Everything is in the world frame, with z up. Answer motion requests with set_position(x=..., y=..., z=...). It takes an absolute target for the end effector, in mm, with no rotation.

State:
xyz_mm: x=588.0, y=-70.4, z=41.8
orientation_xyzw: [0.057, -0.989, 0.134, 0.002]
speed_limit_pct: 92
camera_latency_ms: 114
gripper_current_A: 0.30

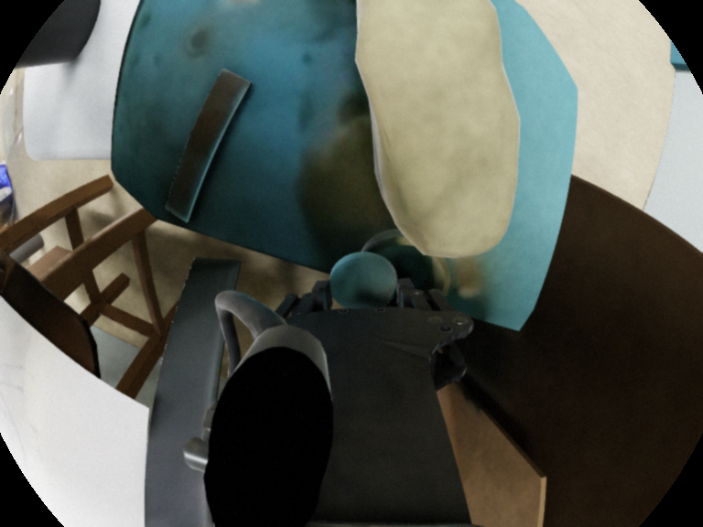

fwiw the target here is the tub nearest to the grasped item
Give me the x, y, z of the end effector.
x=588.0, y=-70.4, z=41.8

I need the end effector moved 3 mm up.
set_position(x=588.0, y=-70.4, z=44.8)
